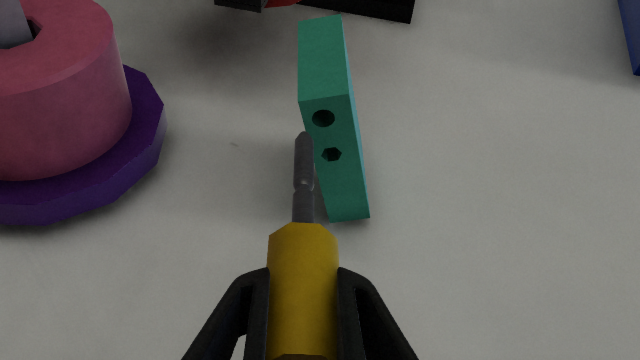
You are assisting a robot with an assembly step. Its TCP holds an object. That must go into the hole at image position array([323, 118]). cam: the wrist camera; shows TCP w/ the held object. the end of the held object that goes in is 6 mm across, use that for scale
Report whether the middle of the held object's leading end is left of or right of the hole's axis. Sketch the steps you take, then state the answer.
Leading end at x=304, y=135, hole at x=323, y=118
Gap along the axis ≈ 16.7 mm
Pushed straight in, it lands at x=304, y=101
Its miss has a component of 18.8 px left
Scale that way ≈ 2.89 px/mm
Offset = 18.8 / 2.89 = 6.5 mm
Answer: left
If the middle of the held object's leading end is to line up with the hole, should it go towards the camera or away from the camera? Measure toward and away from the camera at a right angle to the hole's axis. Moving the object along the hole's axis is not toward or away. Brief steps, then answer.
Leading end at x=304, y=135, hole at x=323, y=118
Gap along the axis ≈ 16.7 mm
Pushed straight in, it lands at x=304, y=101
Its miss has a component of 17.1 px towards the camera
Scale that way ≈ 2.25 px/mm
Offset = 17.1 / 2.25 = 7.6 mm
Answer: away
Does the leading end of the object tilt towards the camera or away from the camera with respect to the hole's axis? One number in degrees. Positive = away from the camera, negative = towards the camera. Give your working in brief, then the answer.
If it were straight, the object would be seen about 42° from end-on
It's seen about 36° from end-on
Its back end leans 42 - 36 = 6° towards the camera, so its leading end points away from the camera
Answer: 6
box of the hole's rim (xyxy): [311, 109, 334, 127]
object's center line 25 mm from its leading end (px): x=303, y=186
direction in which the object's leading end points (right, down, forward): [-0.01, -0.65, 0.76]
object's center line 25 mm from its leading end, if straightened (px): x=304, y=193
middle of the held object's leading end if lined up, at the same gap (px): x=324, y=151
